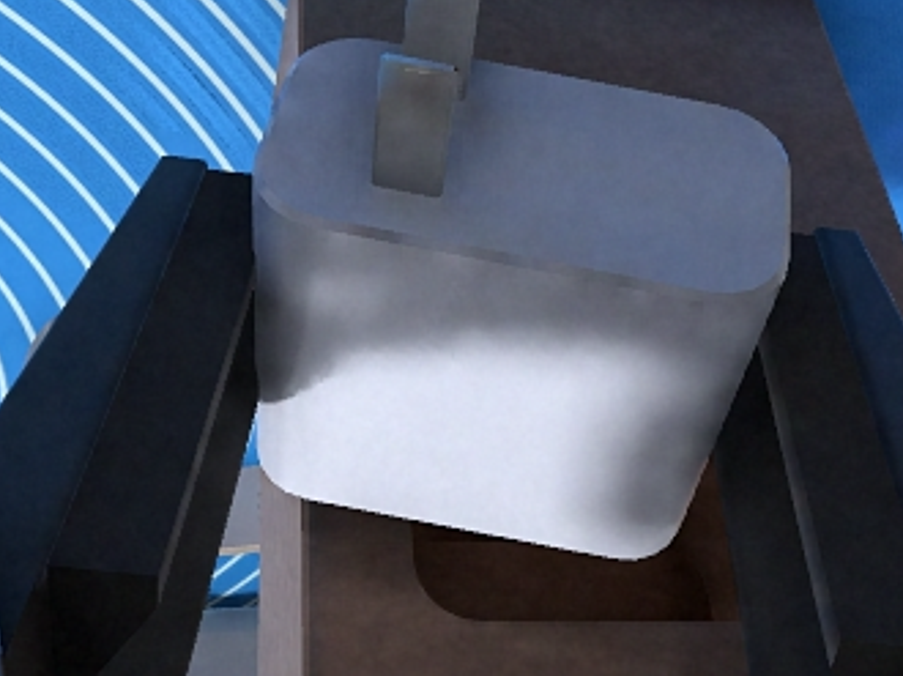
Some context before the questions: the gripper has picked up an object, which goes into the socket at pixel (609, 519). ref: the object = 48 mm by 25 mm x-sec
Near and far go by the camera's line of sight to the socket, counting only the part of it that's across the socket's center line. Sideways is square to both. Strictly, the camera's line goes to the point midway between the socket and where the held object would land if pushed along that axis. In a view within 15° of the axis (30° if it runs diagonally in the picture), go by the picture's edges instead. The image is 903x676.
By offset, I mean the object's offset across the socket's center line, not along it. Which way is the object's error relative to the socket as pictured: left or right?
Left

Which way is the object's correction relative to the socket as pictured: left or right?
Right

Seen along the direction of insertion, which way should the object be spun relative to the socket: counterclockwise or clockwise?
It should be spun counterclockwise.

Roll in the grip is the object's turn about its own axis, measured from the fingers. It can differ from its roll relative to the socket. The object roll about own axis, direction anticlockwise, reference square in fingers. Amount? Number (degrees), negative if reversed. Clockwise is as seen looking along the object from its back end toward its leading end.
-5

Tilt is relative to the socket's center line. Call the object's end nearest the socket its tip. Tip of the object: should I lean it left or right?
Left.

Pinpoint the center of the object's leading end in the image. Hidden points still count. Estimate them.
(477, 433)

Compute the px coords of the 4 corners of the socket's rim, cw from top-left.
(404, 421), (771, 434), (821, 620), (417, 621)

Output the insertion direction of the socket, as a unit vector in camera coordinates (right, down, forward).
[-0.23, 0.66, 0.72]

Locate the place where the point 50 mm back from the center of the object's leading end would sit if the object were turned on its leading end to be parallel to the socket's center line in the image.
(596, 130)

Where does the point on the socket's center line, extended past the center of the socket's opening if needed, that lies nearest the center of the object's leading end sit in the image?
(636, 472)

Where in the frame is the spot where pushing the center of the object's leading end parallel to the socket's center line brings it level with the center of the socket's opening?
(458, 482)
